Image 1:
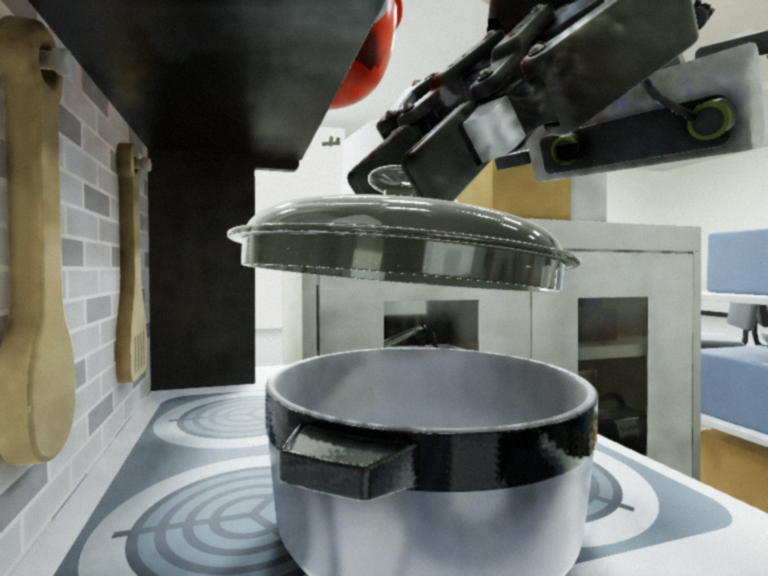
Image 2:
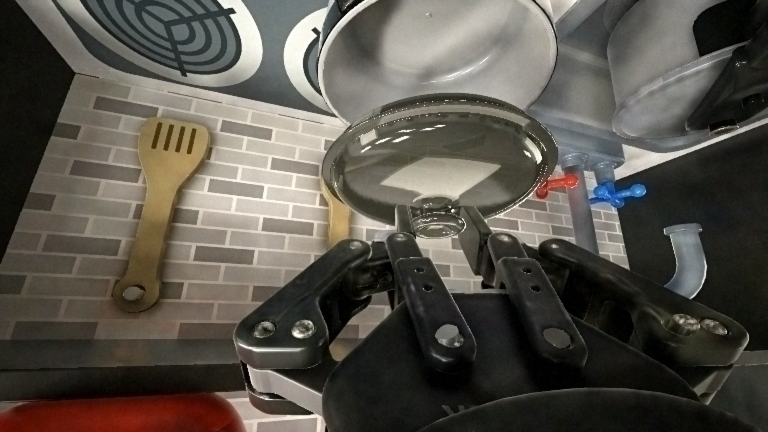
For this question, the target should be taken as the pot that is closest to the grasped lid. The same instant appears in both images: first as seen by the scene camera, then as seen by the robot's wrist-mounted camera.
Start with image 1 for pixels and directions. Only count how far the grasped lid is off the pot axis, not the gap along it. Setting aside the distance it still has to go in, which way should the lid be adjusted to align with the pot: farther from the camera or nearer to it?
Farther

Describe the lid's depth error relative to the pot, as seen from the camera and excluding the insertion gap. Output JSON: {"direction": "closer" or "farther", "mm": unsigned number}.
{"direction": "closer", "mm": 12}

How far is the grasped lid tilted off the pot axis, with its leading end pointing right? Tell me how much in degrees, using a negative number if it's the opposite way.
-4.7

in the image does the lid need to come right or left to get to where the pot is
right

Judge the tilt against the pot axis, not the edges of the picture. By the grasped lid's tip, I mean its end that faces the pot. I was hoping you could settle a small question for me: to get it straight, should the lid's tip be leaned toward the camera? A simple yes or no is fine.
No
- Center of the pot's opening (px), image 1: (425, 374)
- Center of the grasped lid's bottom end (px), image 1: (399, 279)
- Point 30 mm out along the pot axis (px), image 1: (426, 300)
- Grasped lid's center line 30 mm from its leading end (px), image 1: (406, 199)
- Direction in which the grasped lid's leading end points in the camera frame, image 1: [-0.09, 1.00, 0.00]
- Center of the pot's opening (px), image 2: (430, 90)
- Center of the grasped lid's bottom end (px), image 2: (432, 166)
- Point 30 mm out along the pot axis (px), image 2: (432, 138)
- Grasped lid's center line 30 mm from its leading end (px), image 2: (435, 215)
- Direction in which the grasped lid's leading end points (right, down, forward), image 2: [0.01, -0.92, 0.39]
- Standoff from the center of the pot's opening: 38 mm
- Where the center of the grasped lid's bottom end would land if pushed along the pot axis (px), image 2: (431, 108)
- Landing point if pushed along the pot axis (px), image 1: (398, 381)
